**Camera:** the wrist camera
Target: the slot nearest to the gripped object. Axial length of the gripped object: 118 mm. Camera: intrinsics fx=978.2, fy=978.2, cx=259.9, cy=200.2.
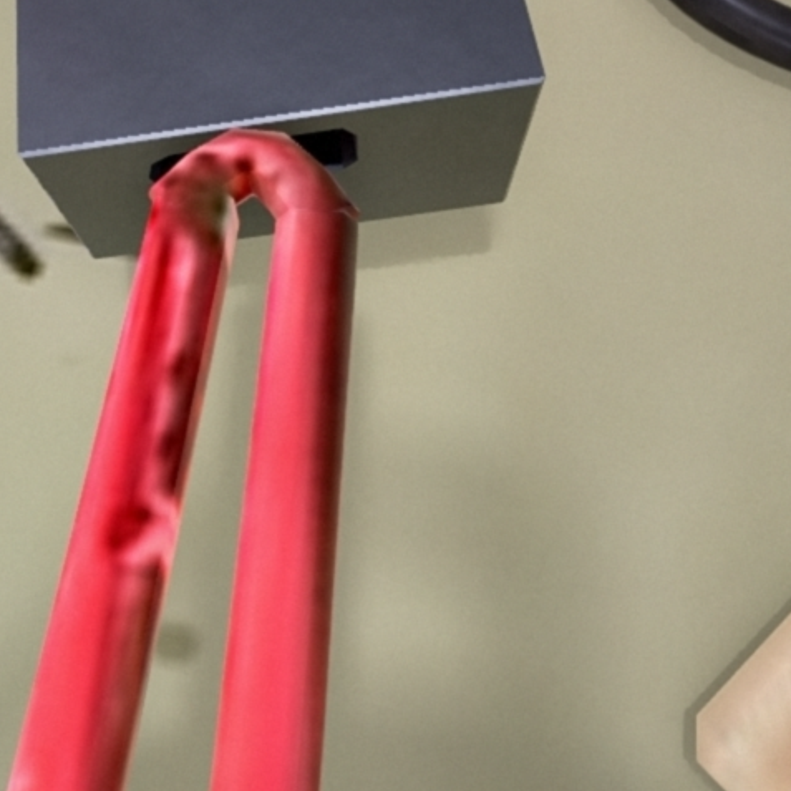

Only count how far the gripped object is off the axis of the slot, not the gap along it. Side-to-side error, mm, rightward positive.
1 mm
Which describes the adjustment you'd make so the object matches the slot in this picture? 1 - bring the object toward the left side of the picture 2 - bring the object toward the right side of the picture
1
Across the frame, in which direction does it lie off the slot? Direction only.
right
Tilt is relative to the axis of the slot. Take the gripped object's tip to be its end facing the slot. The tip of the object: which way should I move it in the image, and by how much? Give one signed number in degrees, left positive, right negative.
14°
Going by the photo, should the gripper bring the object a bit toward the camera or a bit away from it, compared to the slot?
A bit away from the camera, 9 mm.
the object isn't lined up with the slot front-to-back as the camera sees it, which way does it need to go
back, away from the camera
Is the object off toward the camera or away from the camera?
toward the camera
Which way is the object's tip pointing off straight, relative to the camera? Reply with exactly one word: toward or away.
away
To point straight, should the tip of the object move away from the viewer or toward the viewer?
toward
